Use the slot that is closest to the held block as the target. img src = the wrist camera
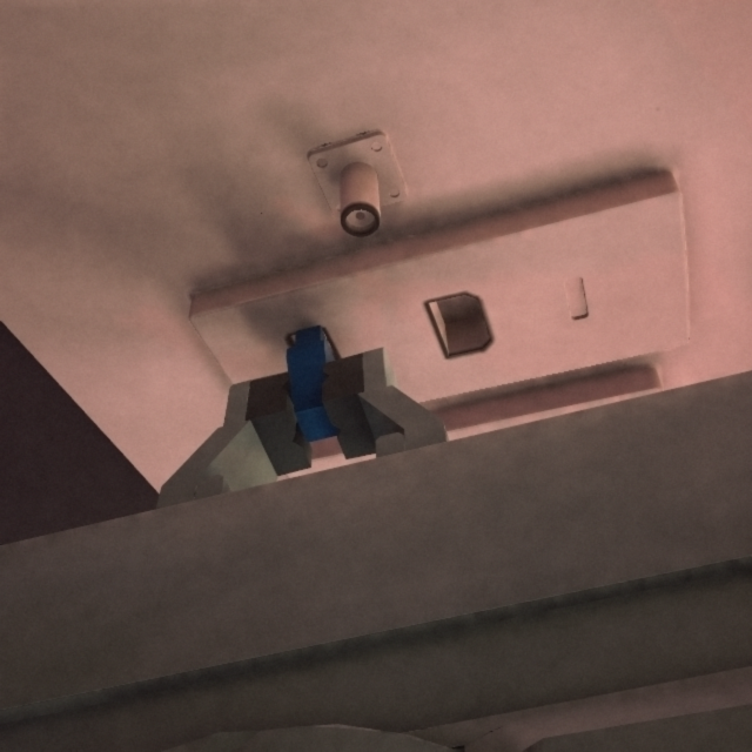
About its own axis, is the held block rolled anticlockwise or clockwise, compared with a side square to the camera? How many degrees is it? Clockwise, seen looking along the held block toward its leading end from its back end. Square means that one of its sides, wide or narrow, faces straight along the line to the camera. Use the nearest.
anticlockwise, 20°
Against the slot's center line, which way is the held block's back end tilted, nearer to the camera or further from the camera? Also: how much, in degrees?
nearer, 11°
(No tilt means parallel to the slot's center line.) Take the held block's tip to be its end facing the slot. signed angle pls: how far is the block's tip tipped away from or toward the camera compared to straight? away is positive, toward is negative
+11°
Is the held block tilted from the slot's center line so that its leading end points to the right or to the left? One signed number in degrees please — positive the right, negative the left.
0
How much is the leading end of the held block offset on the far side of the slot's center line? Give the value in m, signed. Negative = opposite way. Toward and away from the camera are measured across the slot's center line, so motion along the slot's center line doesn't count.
-0.004
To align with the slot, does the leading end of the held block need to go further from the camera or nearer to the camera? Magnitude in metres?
further, 0.004 m
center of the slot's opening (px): [319, 358]
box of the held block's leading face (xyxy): [295, 324, 343, 385]
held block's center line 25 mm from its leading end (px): [319, 420]
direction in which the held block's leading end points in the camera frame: [-0.04, -0.61, 0.79]
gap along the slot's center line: 0.003 m
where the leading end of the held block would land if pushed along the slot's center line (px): [320, 347]
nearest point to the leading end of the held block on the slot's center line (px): [319, 366]
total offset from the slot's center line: 0.004 m
